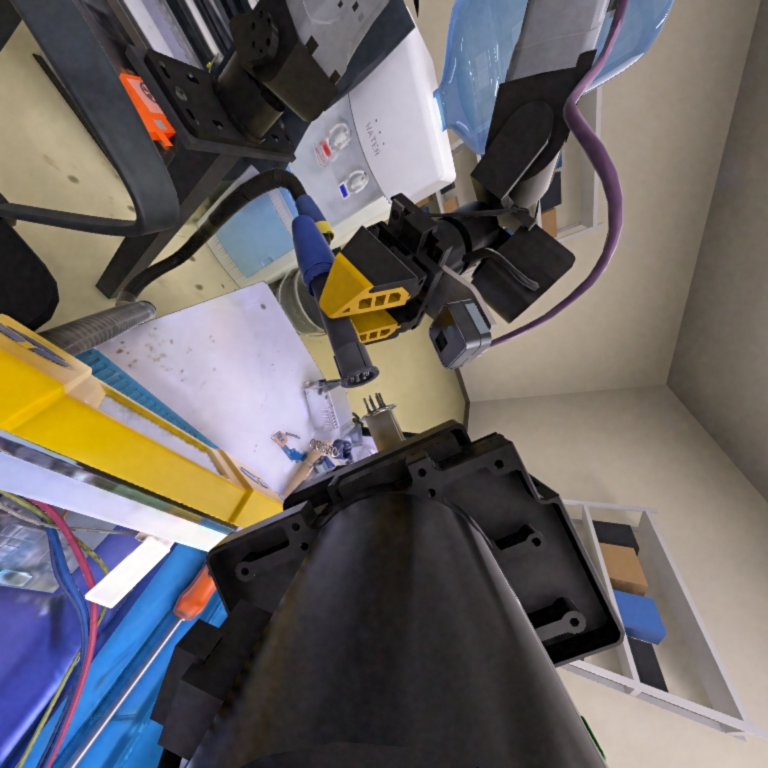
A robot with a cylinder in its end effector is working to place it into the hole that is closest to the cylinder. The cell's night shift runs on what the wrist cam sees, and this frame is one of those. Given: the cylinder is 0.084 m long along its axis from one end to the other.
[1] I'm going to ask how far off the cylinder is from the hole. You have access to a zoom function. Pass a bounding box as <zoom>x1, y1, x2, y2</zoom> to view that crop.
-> <zoom>310, 300, 430, 420</zoom>
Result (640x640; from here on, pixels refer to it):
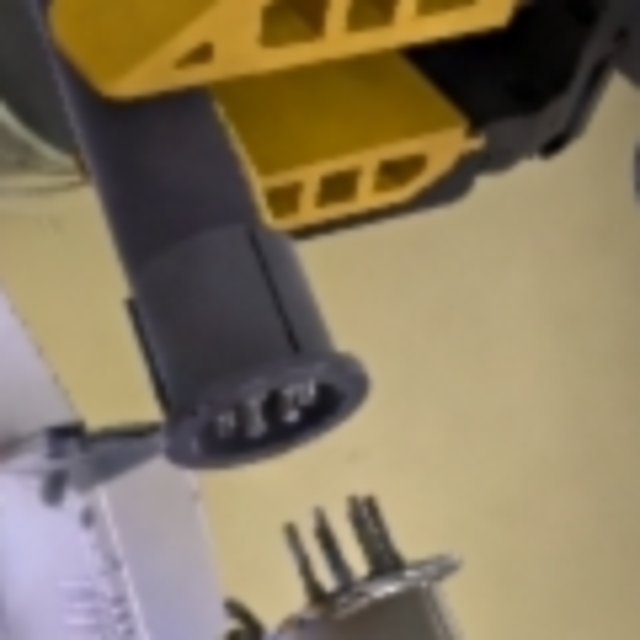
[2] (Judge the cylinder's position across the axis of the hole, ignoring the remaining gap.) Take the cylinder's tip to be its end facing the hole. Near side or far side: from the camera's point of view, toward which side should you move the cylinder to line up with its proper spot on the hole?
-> Near side
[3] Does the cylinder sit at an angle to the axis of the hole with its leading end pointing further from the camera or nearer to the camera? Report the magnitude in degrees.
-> nearer, 4°
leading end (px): [325, 512]
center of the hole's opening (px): [269, 421]
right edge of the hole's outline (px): [342, 395]
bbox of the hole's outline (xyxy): [194, 383, 341, 456]
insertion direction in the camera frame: [-0.35, -0.89, 0.29]
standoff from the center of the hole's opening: 13.8 mm
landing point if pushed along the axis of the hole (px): [292, 423]
